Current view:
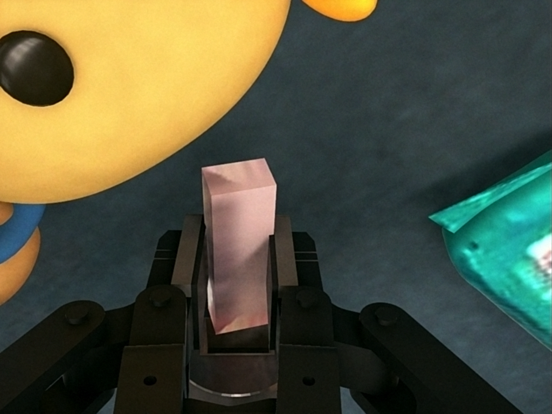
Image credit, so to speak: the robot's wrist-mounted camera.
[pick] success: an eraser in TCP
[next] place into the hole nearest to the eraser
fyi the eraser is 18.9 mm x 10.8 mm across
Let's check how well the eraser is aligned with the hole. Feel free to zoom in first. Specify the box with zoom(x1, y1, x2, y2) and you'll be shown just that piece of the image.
zoom(120, 140, 370, 390)
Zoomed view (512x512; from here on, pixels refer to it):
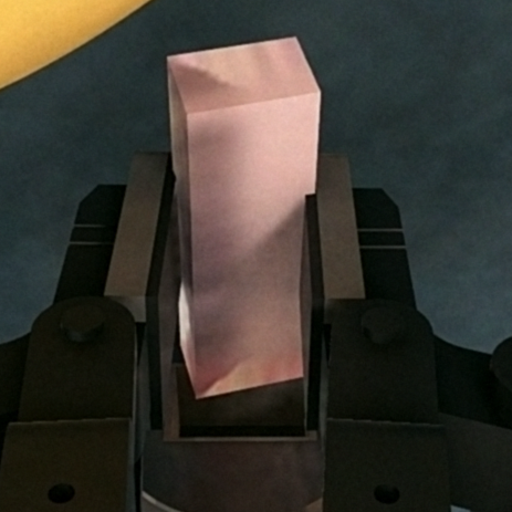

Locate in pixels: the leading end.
[243, 362]

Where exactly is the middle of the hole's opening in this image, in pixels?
[240, 400]

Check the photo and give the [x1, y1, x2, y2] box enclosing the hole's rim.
[169, 366, 309, 437]

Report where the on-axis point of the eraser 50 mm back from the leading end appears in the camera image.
[246, 161]

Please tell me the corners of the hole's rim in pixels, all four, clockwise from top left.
[175, 366], [307, 366], [309, 436], [169, 437]

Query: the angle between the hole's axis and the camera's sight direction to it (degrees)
38°

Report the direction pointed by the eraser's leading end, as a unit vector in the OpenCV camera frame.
[-0.05, 0.69, 0.72]

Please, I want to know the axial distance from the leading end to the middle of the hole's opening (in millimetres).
2.7 mm

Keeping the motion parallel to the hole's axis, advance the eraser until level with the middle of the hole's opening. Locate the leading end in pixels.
[243, 372]

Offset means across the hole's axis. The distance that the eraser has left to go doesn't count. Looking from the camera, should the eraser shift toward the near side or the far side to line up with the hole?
Near side

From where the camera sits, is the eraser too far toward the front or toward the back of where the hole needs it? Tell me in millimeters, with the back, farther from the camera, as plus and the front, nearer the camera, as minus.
+5.9 mm

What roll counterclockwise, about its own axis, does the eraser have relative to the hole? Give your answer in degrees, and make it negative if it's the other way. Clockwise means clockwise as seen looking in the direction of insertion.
16

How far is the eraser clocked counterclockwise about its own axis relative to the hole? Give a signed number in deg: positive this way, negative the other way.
16

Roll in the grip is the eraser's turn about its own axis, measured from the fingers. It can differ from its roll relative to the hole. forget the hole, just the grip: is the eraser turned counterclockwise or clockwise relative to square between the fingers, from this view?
counterclockwise

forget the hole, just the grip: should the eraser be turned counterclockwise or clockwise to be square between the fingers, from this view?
clockwise

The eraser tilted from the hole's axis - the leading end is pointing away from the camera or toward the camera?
Away

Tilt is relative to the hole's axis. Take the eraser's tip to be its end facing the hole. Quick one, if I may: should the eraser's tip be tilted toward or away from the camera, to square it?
Toward

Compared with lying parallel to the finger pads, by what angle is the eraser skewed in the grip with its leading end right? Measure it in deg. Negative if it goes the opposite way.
0
